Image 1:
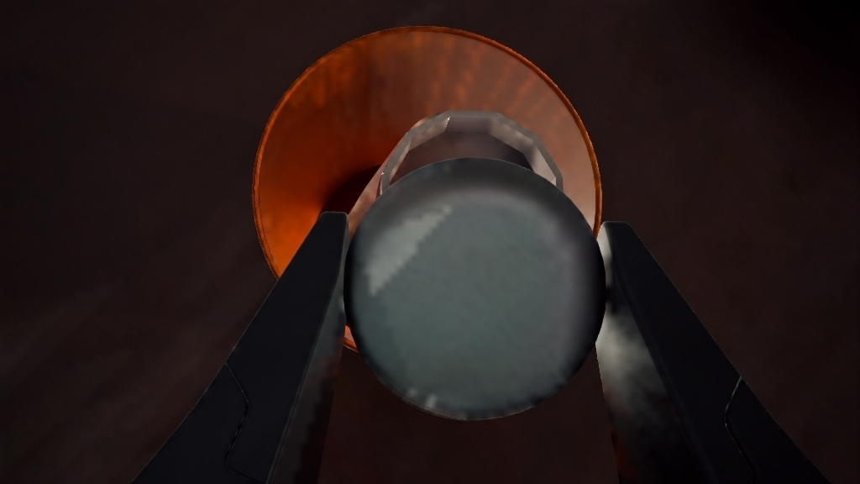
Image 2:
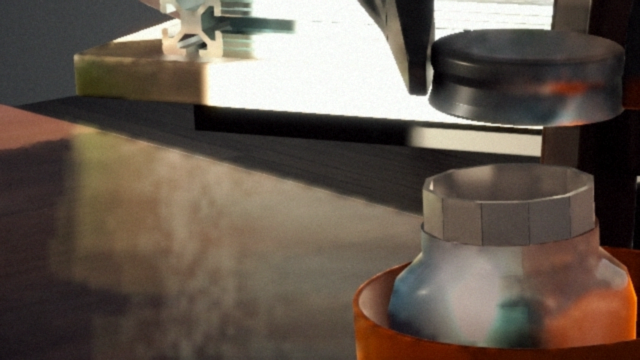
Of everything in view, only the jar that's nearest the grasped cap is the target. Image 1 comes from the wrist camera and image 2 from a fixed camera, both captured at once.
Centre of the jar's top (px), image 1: (473, 198)
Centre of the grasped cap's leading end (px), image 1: (469, 294)
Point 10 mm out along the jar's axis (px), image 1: (482, 185)
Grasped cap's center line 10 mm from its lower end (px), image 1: (474, 285)
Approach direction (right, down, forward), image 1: [-0.10, 0.18, 0.98]
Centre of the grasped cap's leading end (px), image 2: (525, 104)
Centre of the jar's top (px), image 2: (508, 182)
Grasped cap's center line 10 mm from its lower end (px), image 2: (527, 58)
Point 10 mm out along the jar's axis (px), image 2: (507, 135)
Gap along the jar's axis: 0.0123 m
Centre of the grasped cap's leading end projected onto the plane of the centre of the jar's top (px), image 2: (527, 160)
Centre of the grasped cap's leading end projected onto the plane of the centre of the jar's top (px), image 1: (459, 302)

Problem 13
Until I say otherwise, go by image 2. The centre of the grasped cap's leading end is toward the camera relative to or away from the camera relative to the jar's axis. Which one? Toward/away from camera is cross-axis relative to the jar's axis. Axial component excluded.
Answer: Away

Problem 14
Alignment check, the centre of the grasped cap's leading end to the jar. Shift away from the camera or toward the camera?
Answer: Toward

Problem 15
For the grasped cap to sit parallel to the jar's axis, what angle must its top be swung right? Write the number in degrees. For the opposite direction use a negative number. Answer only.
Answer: -3.7

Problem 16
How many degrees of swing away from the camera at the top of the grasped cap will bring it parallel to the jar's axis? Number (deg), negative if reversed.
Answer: +1.4
